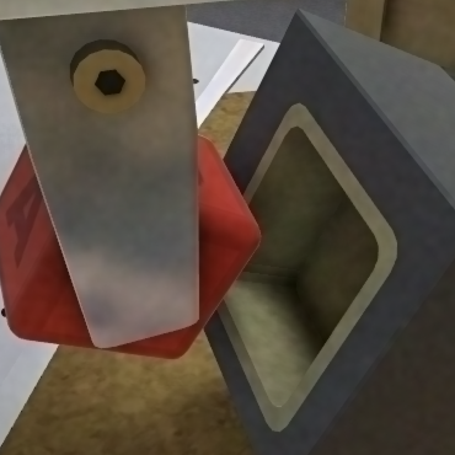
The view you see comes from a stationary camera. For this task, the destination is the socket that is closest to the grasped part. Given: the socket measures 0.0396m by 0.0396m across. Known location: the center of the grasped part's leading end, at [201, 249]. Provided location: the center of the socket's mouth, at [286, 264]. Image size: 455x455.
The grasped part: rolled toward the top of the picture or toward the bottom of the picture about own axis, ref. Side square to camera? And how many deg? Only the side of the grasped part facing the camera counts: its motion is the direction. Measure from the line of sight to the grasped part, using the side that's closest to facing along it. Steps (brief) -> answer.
Across its leading end, its midline runs from [163, 308] to [241, 185]
Square to the camera, that would run from [180, 328] to [221, 170]
So it's rolled about 33° toward the bottom of the picture
Answer: down, 33°
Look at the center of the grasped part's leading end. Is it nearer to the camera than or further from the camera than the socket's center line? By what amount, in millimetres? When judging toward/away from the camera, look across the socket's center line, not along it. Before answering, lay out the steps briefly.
Leading end at [201, 249], socket at [286, 264]
Gap along the axis ≈ 6.4 mm
Pushed straight in, it lands at [228, 253]
Its miss has a component of 57.8 px further from the camera
Scale that way ≈ 2.66 px/mm
Offset = 57.8 / 2.66 = 21.7 mm
Answer: further, 21.7 mm
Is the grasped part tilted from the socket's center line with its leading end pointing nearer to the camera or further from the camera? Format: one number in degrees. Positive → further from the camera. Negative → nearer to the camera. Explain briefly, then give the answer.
If it were straight, the grasped part would be seen about 63° from end-on
It's seen about 60° from end-on
Its rear end leans 63 - 60 = 3° nearer to the camera, so its leading end points further from the camera
Answer: 3
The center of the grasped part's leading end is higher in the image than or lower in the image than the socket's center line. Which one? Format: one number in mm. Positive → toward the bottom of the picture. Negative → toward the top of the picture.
-0.4
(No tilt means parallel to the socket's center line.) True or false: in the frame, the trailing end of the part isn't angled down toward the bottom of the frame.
True
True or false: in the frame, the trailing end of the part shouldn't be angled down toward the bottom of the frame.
False
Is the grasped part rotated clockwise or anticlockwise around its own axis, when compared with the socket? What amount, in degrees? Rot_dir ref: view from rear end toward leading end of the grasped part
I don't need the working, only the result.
anticlockwise, 1°
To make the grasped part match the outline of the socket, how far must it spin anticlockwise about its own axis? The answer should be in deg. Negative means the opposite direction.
-1
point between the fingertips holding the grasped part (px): [121, 255]
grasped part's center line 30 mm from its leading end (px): [53, 211]
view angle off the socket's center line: 57°
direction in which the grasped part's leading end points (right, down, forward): [0.71, 0.19, 0.68]
